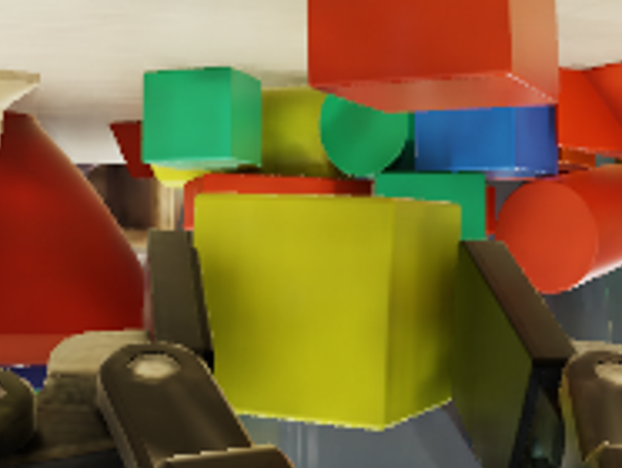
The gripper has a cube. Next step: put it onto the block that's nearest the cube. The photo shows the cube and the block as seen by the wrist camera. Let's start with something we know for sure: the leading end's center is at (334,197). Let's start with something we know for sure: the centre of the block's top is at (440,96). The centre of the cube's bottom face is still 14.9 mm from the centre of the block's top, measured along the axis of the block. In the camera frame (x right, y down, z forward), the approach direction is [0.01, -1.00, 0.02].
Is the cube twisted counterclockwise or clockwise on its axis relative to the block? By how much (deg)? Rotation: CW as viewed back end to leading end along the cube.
1 degree clockwise
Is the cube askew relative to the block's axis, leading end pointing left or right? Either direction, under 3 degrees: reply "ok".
ok
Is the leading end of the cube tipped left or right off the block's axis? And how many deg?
2 degrees right
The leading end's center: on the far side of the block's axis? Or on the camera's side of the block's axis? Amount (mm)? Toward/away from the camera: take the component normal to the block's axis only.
Hard to tell from this view: somewhere between 15 mm to the camera's side and 1 mm to the camera's side. A closer look or another angle would help.
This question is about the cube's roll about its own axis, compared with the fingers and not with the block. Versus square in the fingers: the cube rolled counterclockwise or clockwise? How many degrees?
34 degrees counterclockwise
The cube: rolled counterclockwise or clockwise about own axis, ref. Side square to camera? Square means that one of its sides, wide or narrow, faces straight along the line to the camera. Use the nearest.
counterclockwise
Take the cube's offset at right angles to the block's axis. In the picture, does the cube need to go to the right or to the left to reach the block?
It needs to go to the right.
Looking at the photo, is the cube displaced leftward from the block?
Yes
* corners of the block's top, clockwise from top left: (304,88), (511,75), (562,105), (383,114)
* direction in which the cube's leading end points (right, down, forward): [0.03, -1.00, -0.02]
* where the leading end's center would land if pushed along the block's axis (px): (333,92)
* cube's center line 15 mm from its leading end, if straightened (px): (333,305)
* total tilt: 3 degrees
